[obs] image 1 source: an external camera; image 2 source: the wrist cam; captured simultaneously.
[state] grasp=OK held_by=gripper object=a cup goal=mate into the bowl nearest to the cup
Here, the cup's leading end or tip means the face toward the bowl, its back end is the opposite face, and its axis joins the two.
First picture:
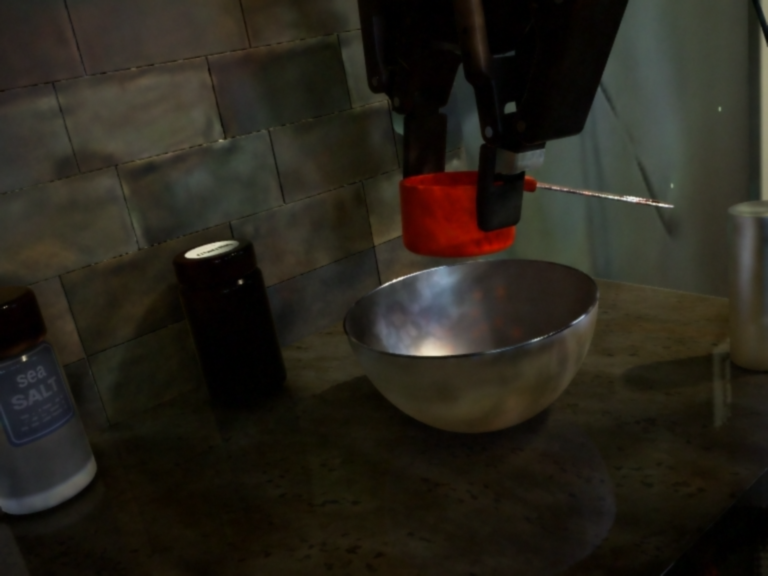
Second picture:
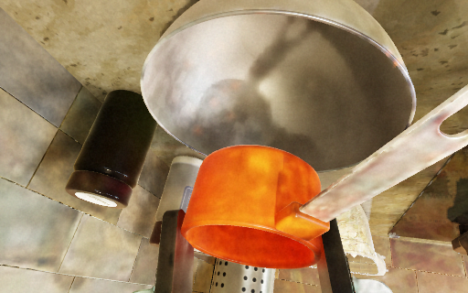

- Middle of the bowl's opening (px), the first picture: [467, 300]
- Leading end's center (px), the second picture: [259, 176]
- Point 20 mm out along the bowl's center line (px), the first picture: [461, 261]
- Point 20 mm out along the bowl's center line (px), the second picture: [261, 160]
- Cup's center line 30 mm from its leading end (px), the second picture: [249, 244]
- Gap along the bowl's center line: 27.4 mm
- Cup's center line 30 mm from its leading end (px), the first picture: [456, 182]
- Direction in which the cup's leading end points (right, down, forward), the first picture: [0.06, 0.96, 0.27]
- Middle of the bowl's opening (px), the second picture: [266, 123]
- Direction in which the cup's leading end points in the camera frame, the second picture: [0.18, -0.81, 0.56]
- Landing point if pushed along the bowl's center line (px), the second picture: [266, 123]
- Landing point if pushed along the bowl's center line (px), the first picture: [466, 300]
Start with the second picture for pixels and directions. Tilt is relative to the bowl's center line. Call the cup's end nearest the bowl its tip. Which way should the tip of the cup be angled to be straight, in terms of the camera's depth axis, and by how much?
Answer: Toward the camera, 7°
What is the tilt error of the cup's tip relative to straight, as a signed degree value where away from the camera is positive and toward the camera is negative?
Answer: +7°
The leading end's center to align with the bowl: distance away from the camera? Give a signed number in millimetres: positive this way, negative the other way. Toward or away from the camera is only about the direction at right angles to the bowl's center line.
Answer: -0.3
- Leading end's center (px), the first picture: [458, 246]
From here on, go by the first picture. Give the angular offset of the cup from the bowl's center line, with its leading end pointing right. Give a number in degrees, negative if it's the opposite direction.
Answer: -6
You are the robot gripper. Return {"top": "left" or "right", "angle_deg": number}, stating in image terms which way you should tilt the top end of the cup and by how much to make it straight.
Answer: {"top": "left", "angle_deg": 6}
